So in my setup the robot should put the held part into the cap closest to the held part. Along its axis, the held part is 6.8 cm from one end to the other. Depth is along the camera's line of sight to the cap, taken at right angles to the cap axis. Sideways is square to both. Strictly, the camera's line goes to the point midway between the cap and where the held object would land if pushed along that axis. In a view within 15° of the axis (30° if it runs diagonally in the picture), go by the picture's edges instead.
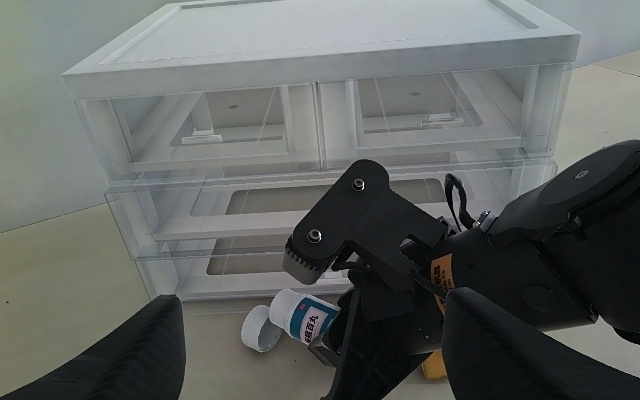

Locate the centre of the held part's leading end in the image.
(281, 306)

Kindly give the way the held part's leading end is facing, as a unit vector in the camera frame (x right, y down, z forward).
[-0.82, -0.25, 0.52]

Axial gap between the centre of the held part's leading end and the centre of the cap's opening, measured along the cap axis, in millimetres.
2.8 mm

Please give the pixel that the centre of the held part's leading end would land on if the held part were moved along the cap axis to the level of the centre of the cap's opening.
(278, 304)

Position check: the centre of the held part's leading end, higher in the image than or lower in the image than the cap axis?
Higher

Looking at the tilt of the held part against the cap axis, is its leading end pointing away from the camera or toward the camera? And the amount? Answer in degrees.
1° away

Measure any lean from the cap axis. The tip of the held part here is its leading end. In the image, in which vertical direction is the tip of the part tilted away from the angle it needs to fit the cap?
Up
